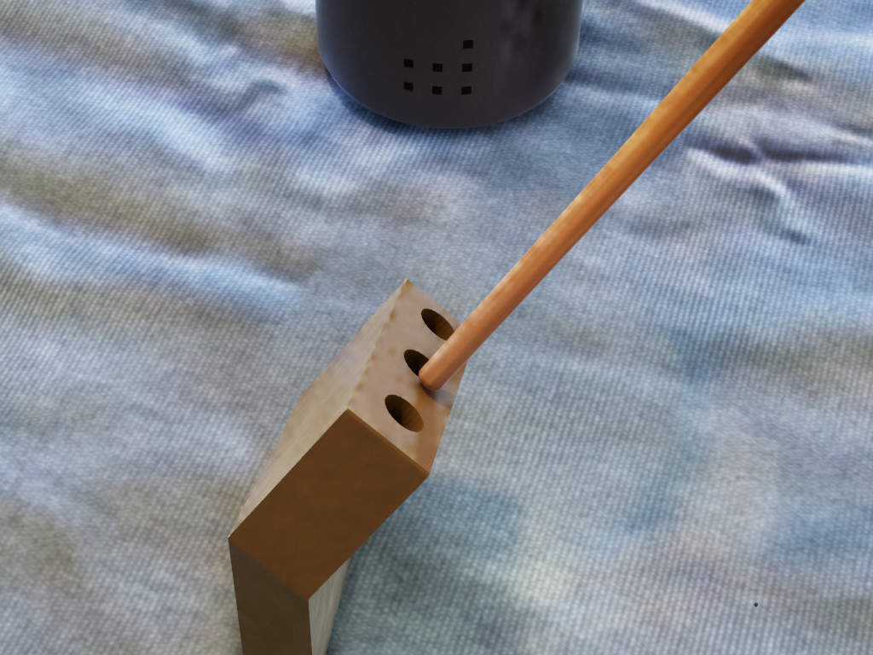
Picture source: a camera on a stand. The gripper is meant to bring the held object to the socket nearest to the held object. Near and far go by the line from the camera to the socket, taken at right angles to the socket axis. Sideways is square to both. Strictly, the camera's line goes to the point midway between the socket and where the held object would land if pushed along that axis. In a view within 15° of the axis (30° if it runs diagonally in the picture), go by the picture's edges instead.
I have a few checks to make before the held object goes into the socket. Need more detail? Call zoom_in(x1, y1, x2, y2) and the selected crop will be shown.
zoom_in(350, 270, 550, 470)
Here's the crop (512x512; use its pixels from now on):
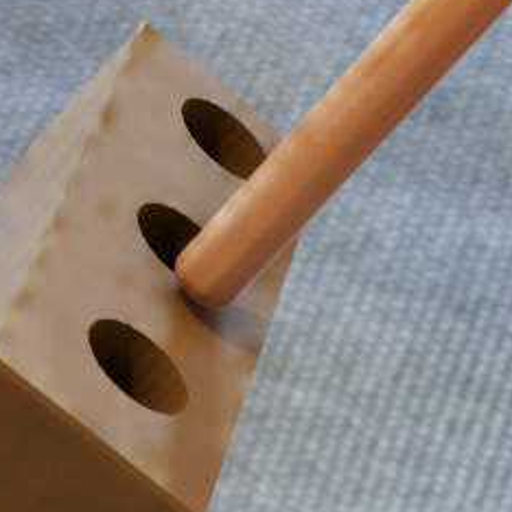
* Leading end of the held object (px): x=193, y=293
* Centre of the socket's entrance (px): x=184, y=247
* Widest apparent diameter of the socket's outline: 120 px
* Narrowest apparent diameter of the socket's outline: 52 px
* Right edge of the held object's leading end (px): x=219, y=317
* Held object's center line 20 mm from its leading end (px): x=362, y=109
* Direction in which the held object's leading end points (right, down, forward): [-0.67, 0.73, 0.15]
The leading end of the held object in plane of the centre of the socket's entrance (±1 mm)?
Yes
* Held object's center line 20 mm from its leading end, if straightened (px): x=352, y=124
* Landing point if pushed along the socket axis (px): x=187, y=299
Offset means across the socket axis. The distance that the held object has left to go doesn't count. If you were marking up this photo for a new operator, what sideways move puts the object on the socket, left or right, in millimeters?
Left, 3.0 mm
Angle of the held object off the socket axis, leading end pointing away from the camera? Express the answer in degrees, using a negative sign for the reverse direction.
-16
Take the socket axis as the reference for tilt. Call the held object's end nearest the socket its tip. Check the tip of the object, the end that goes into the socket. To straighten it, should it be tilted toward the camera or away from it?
Away from it
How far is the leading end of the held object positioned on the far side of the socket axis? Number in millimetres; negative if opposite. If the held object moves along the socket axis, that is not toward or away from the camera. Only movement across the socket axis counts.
-6.5
